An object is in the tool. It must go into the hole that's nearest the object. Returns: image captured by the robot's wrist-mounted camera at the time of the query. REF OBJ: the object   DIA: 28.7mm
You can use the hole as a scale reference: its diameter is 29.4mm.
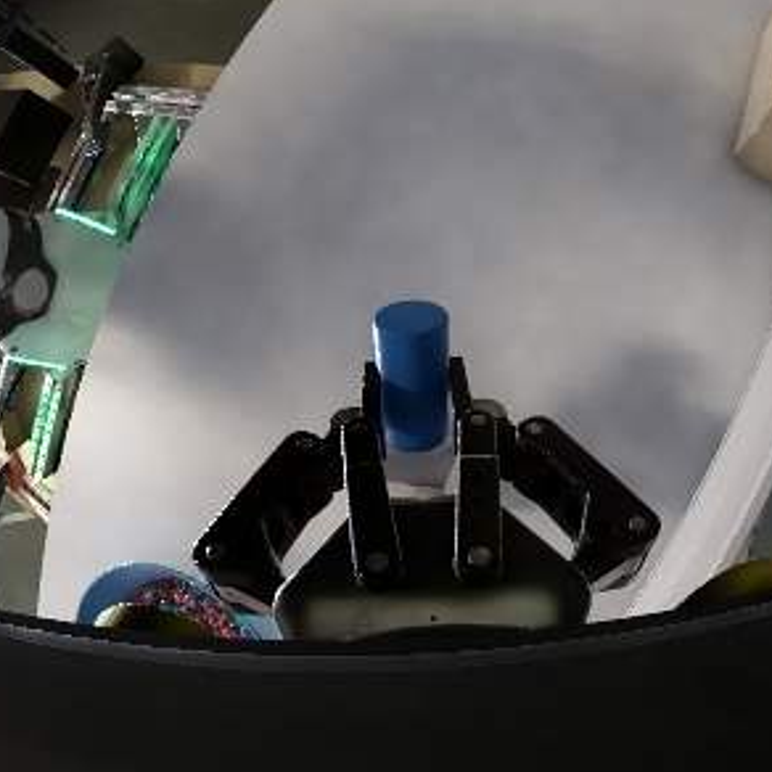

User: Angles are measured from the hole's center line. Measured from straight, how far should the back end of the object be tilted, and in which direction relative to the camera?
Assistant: 13°, away from the camera

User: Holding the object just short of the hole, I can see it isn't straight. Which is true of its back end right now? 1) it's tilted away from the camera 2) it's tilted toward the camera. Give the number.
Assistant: 2
